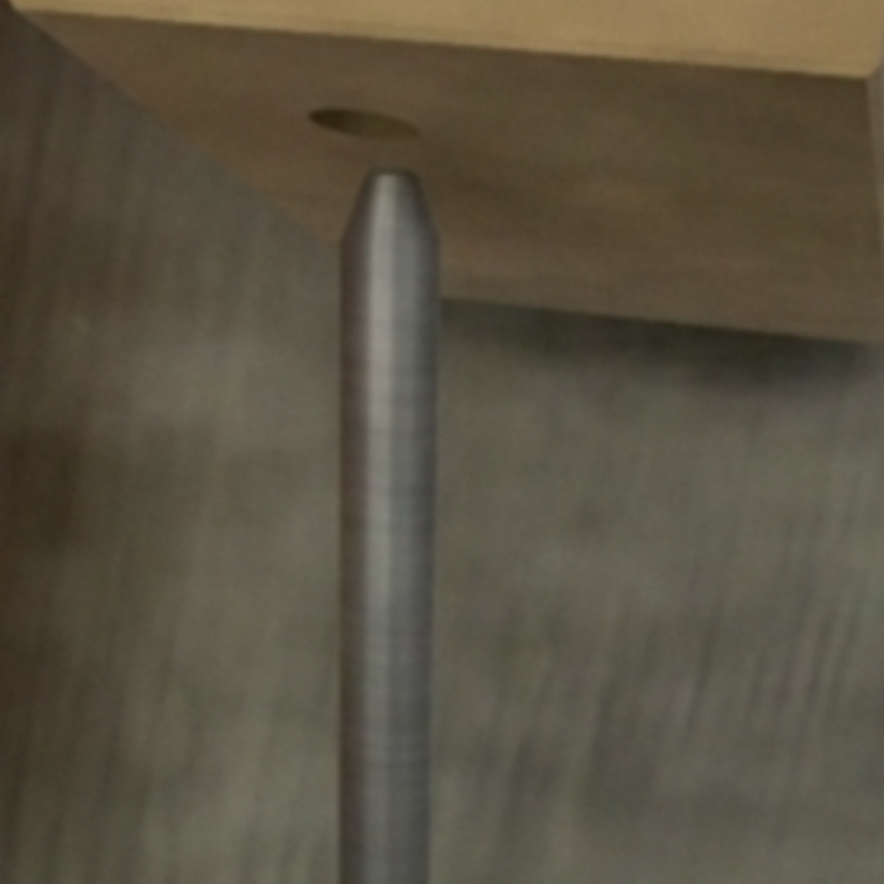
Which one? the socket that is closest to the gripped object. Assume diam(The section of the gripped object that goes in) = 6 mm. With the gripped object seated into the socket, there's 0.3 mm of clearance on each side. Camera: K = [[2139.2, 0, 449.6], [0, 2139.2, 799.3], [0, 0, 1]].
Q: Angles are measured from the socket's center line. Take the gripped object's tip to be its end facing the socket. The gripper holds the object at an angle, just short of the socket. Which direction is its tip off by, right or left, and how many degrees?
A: Left, 8 degrees
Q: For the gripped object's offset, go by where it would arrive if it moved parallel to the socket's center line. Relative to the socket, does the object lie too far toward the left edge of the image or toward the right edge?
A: It lies too far toward the right edge.
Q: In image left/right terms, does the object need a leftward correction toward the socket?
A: Yes
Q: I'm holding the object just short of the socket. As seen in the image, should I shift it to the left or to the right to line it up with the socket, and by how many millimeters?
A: To the left, 1.9 mm
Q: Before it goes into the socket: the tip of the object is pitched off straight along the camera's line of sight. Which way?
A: Toward the lens
